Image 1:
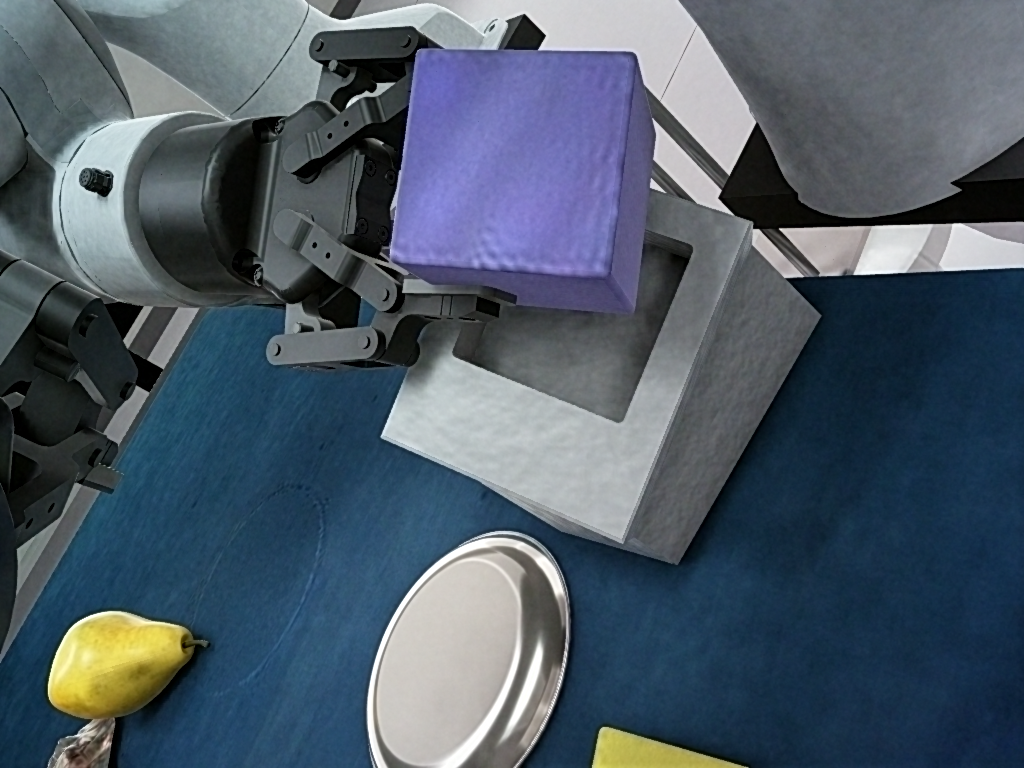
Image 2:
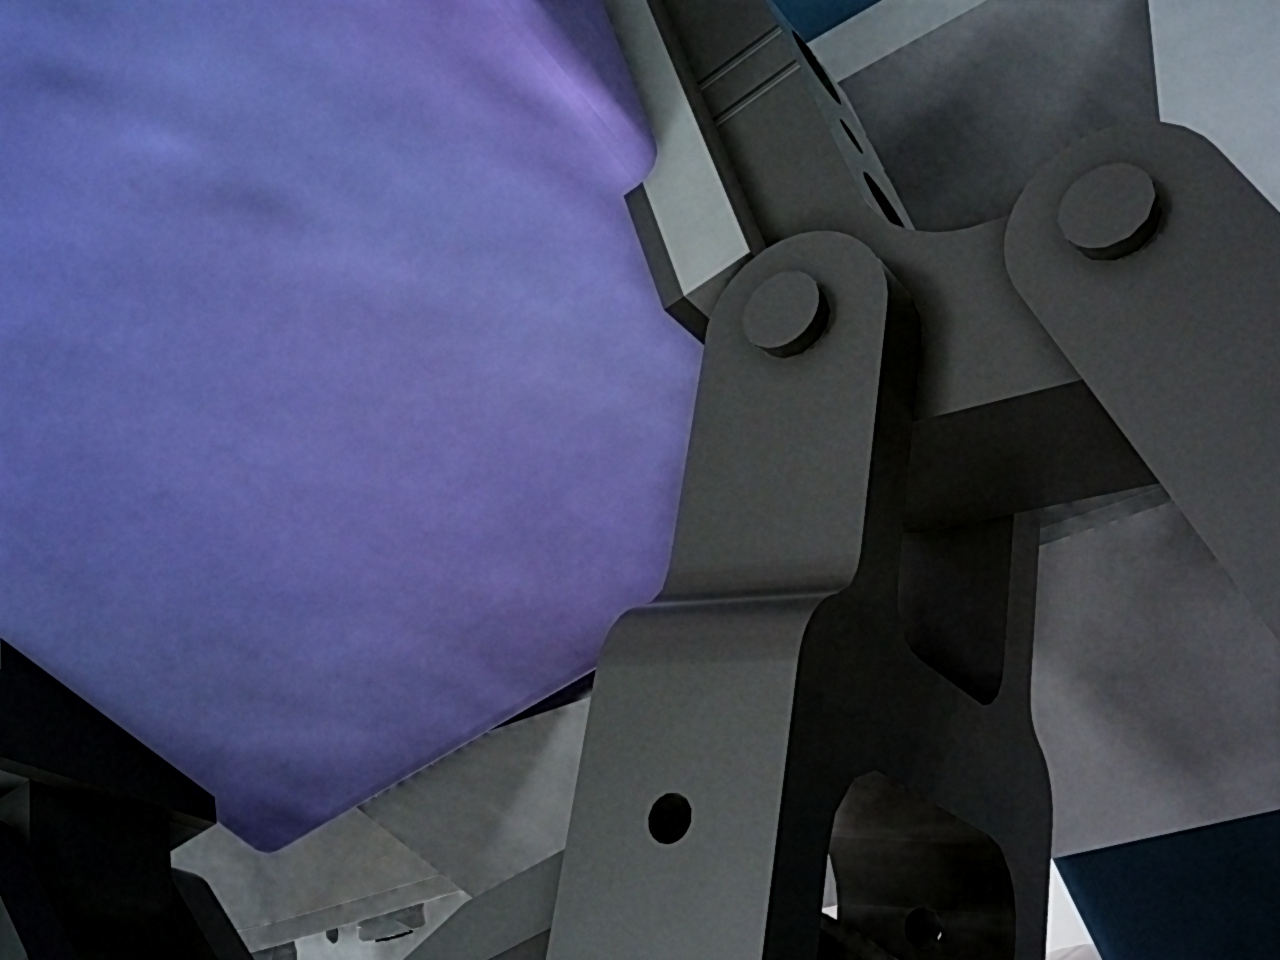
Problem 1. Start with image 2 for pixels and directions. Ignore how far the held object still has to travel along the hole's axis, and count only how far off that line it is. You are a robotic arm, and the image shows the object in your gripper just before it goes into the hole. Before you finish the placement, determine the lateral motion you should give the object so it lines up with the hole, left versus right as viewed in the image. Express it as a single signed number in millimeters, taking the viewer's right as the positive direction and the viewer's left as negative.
+33.3 mm
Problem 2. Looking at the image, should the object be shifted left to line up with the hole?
No
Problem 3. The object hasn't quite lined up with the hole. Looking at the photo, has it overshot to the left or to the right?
It has overshot to the left.
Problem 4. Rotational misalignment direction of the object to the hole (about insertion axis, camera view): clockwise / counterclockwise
counterclockwise
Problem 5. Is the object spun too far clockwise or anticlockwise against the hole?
anticlockwise
